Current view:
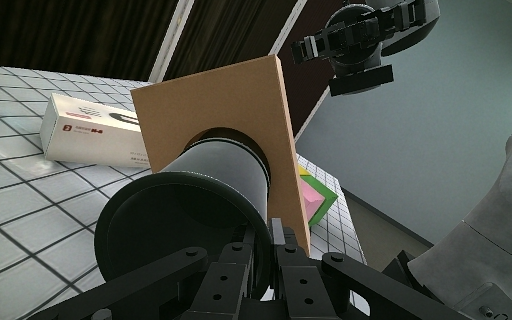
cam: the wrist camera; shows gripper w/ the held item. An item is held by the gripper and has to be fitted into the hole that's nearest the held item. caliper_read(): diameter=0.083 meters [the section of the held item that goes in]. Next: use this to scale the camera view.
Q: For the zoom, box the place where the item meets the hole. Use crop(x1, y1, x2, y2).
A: crop(130, 50, 340, 260)
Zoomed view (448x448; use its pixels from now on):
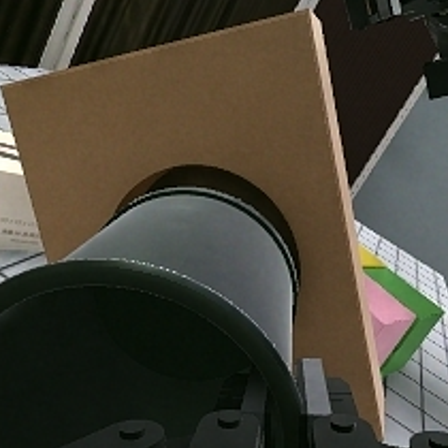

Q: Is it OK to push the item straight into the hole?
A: No. Swing the item's back end 9.1 degrees left and 3.9 degrees up in the image, pivoting on its leading end. Move the item 1.5 mm left and 5.5 mm up in the image. Then slide it straight in.
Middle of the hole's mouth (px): (198, 268)
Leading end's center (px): (192, 290)
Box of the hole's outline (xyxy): [103, 164, 300, 363]
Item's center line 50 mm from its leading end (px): (162, 351)
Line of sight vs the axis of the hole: 25.0 degrees
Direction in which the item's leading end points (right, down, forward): [0.05, -0.28, 0.96]
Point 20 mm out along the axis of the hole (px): (181, 282)
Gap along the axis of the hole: 12.4 mm
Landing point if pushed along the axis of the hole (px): (202, 281)
